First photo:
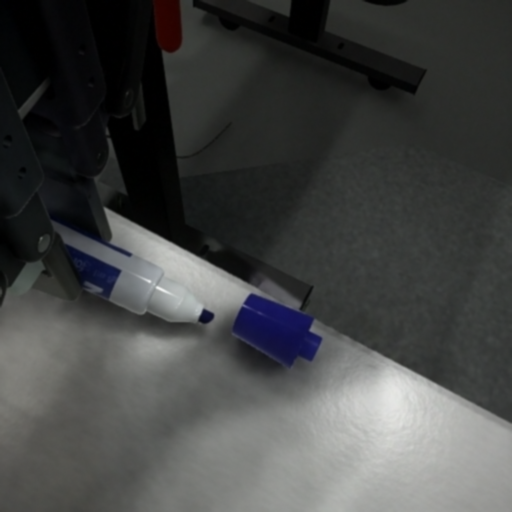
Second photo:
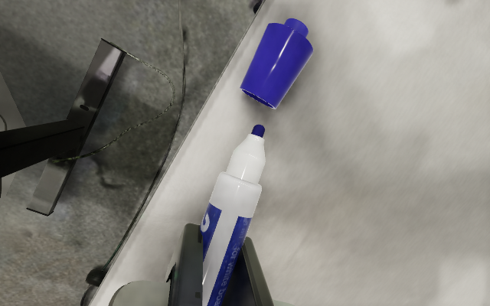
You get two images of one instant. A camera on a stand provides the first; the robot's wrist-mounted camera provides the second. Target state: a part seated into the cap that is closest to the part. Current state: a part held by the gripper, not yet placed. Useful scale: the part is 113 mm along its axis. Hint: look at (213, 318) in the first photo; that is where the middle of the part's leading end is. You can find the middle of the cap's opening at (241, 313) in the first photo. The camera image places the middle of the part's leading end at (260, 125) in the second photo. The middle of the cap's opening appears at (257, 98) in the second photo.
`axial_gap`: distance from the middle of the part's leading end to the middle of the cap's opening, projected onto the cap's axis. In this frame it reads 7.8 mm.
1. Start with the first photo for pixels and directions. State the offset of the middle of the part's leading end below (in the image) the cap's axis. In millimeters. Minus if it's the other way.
6.0
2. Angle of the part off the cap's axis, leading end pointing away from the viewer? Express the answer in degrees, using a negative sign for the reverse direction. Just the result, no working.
16
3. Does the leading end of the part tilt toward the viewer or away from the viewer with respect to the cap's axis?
Away
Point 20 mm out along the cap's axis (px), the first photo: (191, 288)
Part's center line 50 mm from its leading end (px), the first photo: (76, 254)
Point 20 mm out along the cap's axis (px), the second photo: (231, 145)
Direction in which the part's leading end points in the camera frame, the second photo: [0.34, -0.94, 0.07]
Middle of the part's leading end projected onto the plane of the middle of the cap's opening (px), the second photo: (270, 107)
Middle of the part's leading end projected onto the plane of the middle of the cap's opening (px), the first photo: (233, 329)
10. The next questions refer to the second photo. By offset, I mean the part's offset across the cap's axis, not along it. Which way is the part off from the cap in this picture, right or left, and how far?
Right, 5.8 mm
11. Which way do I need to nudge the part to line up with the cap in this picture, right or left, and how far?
Left, 5.8 mm
